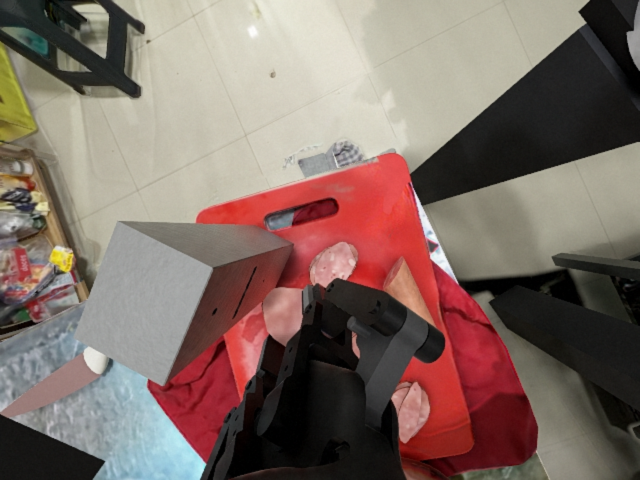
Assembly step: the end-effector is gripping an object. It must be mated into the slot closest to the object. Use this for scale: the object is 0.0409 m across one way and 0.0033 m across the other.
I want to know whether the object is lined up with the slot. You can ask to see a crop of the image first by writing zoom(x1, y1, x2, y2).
zoom(200, 240, 310, 350)
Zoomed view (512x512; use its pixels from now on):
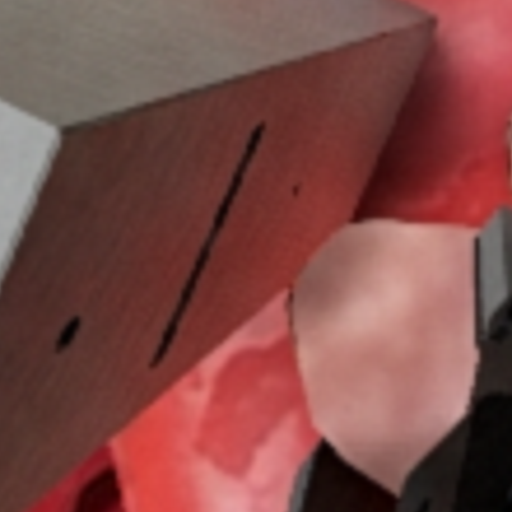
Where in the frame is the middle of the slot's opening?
(207, 246)
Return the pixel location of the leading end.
(309, 258)
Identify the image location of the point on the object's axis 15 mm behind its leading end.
(384, 315)
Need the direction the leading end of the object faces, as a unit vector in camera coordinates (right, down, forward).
[-0.82, -0.56, 0.15]
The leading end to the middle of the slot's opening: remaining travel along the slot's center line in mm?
15.1 mm
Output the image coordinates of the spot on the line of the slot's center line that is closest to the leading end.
(292, 288)
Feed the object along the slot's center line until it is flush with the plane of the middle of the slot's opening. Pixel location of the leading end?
(224, 217)
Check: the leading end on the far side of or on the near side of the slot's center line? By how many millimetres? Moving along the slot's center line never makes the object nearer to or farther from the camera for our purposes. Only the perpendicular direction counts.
Unclear from this view: probably between 7.0 mm to the near side and 5.0 mm to the far side. I'd look again from closer, or from another side.
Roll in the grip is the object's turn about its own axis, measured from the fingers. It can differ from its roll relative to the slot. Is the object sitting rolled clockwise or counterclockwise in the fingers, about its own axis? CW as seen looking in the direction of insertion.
clockwise
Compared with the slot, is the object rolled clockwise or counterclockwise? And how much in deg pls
18 degrees clockwise
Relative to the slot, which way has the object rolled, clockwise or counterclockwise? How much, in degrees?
18 degrees clockwise
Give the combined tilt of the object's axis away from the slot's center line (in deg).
10
